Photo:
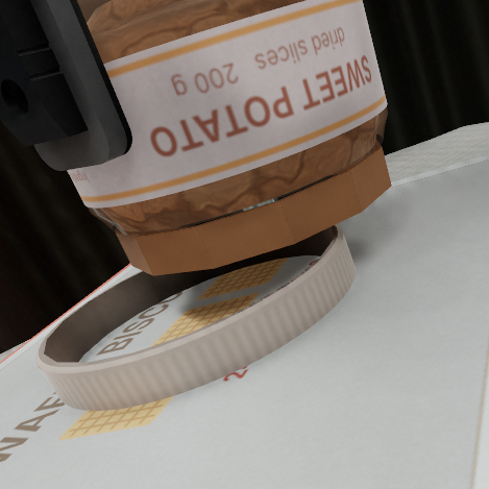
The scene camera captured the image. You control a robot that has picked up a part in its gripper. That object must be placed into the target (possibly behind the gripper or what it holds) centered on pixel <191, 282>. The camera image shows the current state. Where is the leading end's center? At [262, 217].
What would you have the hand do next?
Tilt the part's rear end 2° to the left, pivoting on its leading end. Shift the part 24.5 mm to the left and 18.4 mm nearer to the camera. Then push it straight in.
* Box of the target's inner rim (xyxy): [44, 221, 332, 363]
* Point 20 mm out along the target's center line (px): [154, 207]
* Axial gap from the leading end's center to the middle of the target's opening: 4.9 mm
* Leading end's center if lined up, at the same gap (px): [182, 264]
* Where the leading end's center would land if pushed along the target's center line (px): [269, 233]
